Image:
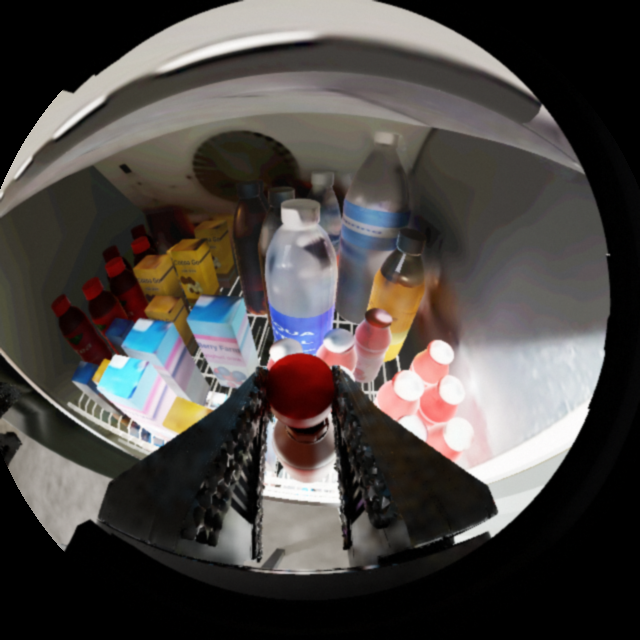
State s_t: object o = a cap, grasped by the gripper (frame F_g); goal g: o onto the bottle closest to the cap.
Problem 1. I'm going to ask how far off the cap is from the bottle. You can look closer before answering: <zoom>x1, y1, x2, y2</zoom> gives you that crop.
<zoom>230, 350, 360, 480</zoom>
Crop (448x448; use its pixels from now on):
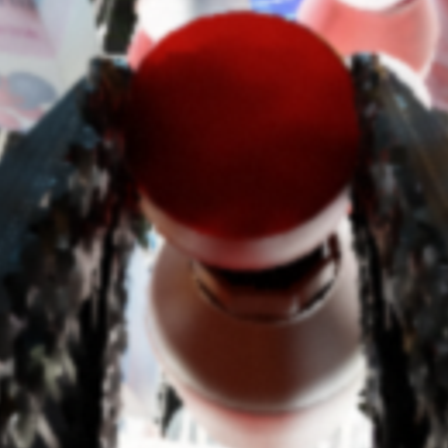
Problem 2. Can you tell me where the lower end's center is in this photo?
x=244, y=156
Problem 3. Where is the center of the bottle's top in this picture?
x=263, y=227
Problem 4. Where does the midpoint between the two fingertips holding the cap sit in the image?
x=242, y=97
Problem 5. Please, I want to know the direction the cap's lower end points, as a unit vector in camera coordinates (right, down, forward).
[-0.05, 0.57, 0.82]
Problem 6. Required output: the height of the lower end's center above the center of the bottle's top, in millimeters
26.1 mm
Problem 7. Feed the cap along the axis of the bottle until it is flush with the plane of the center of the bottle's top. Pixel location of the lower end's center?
x=249, y=228
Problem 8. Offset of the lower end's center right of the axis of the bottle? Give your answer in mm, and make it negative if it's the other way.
-2.2
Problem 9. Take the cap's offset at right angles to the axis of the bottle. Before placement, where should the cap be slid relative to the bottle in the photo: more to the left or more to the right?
It should be slid more to the right.
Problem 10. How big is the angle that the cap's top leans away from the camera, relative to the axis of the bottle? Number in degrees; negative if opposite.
-10.4
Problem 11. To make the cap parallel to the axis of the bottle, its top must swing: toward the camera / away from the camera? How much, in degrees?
Away, 10.4°
